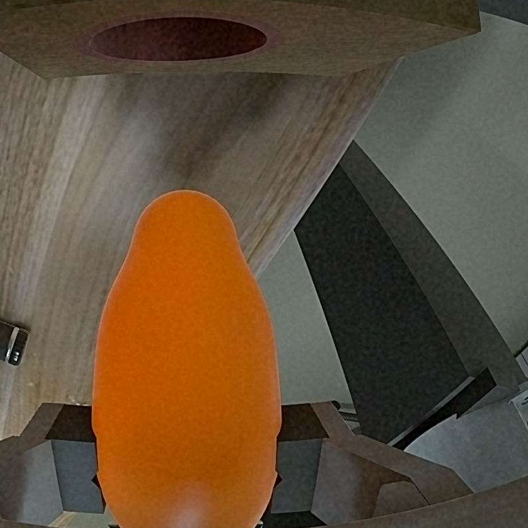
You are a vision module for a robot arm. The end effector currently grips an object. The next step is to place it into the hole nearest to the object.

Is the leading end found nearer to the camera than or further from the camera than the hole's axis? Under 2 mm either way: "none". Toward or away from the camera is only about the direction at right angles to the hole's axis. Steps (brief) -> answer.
Leading end at (184, 192), hole at (178, 43)
Gap along the axis ≈ 31.7 mm
Pushed straight in, it lands at (180, 42)
Its miss has a component of 0.4 px nearer to the camera
Scale that way ≈ 1.15 px/mm
Offset = 0.4 / 1.15 = 0.3 mm
So: none

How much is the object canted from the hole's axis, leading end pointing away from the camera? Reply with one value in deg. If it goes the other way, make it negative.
23

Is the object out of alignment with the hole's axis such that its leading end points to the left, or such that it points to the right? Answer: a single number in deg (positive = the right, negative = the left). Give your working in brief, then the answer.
Leading end at (184, 192)
50 mm back along its center line: (186, 436)
If it were straight, that would be at (190, 400)
The difference has a component of 4.9 px to the left
At about 4.52 px/mm, that's 4.9 / 4.52 = 1.1 mm
Its tail end leans asin(1.1 / 50) = 1° that way, so its leading end points to the right
So: 1

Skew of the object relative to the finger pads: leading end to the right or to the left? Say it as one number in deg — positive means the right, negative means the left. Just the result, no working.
0
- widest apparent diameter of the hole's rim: 177 px
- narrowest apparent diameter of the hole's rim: 44 px
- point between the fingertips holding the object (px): (187, 432)
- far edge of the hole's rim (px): (178, 60)
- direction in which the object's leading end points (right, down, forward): [-0.01, -0.98, 0.19]
